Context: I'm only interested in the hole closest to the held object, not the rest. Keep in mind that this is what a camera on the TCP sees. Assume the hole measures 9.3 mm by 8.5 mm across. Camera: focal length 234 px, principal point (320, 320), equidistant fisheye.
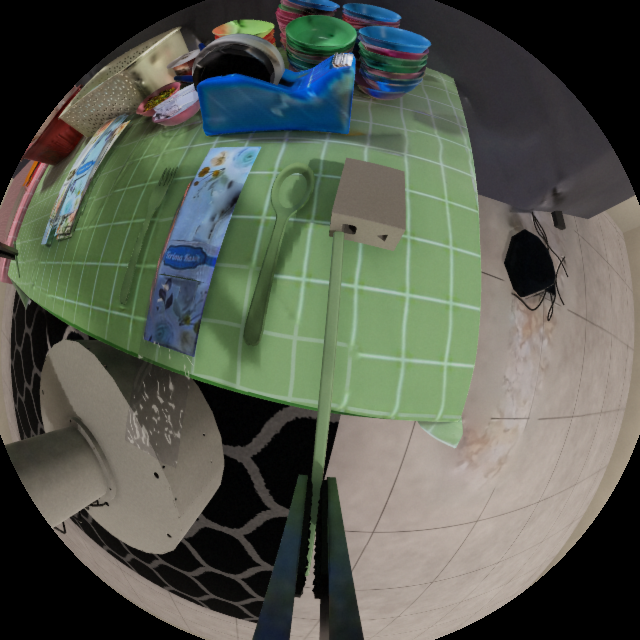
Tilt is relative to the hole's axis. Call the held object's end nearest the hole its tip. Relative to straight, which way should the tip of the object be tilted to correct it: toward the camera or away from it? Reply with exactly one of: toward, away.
toward
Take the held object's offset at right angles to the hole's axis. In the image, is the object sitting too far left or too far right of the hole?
Left
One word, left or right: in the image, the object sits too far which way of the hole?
left
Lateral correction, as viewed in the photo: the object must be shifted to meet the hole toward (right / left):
Right
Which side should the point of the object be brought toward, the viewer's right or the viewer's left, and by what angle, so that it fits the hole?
The viewer's right, 6°
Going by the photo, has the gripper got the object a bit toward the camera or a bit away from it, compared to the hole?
A bit away from the camera, 4.2 mm.
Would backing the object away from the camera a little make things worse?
Yes
